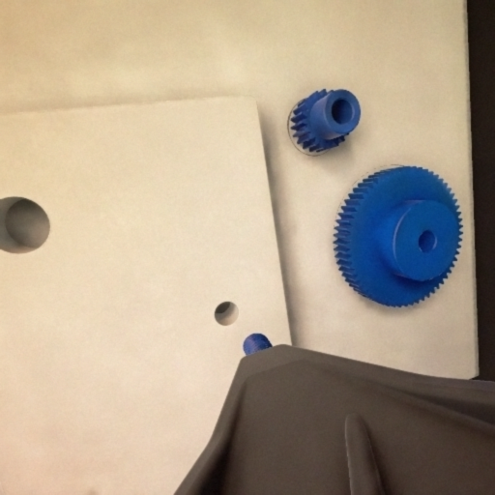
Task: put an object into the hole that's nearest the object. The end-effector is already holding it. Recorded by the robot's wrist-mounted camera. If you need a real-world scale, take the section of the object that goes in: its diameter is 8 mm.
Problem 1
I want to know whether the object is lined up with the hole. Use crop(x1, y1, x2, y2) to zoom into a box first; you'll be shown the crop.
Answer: crop(190, 280, 290, 380)
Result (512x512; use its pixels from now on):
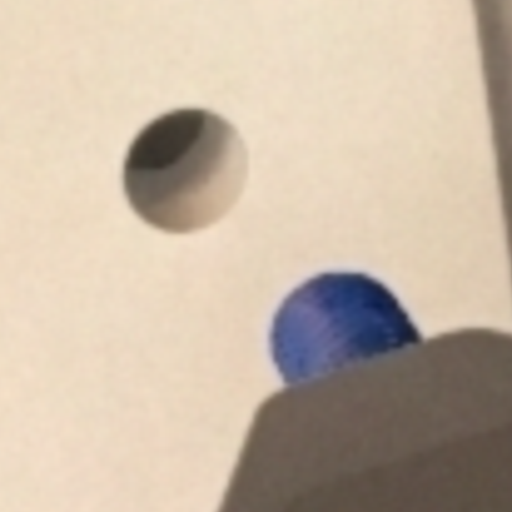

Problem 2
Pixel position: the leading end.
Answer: [335, 330]

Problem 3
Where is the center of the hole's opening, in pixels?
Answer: [187, 171]

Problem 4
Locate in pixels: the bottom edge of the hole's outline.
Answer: [188, 232]

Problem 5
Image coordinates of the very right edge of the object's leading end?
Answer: [400, 323]

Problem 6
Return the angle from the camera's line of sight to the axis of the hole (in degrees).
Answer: 23.2°

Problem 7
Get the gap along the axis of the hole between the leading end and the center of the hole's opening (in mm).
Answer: 22.0 mm

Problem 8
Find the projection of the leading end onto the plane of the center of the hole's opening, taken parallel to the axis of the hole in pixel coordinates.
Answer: [242, 202]

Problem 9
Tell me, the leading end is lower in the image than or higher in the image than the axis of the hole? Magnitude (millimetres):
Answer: lower, 2.7 mm

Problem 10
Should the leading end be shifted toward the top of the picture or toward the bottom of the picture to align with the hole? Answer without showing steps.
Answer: up

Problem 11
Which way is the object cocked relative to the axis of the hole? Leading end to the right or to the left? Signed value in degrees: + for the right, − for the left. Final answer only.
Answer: 2.8

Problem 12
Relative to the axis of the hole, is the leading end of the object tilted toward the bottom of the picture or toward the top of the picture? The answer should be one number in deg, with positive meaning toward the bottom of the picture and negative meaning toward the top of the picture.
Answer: -0.9

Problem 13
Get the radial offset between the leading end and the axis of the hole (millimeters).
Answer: 4.8 mm
